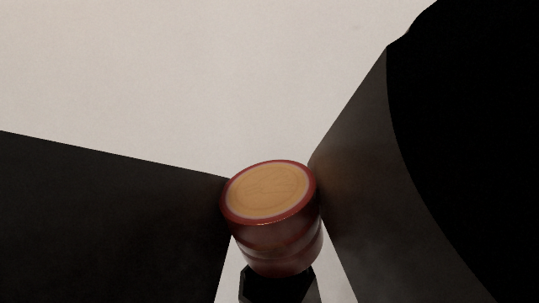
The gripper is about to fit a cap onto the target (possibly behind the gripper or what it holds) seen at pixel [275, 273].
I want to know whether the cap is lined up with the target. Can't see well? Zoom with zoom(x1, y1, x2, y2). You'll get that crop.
zoom(160, 73, 390, 303)
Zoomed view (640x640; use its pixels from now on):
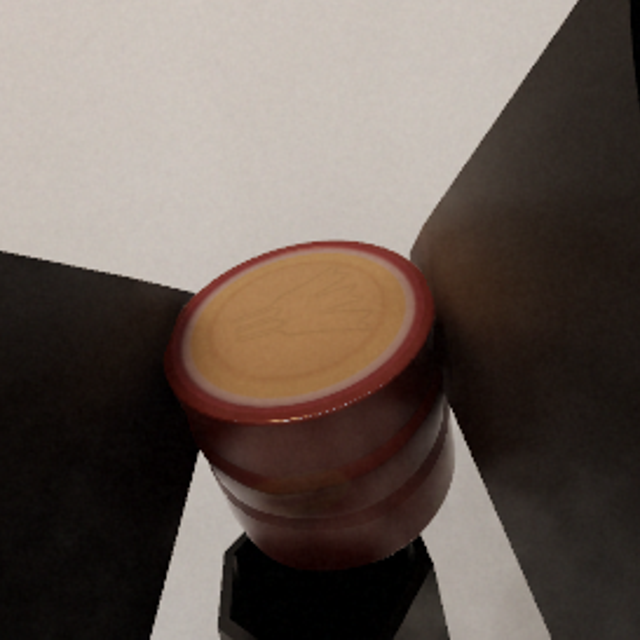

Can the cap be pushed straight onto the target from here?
Not yet. Swing the cap's upper end 3° to the right and 18° away from the viewer, pivoting on its lower end. Move the cap 5.3 mm to the left and 7.8 mm toward the viewer. Then slide it straight on.
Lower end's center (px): (336, 449)
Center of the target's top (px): (320, 557)
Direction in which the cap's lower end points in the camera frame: [0.23, 0.87, 0.43]
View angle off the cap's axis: 39°
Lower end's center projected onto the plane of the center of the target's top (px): (349, 501)
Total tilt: 18°
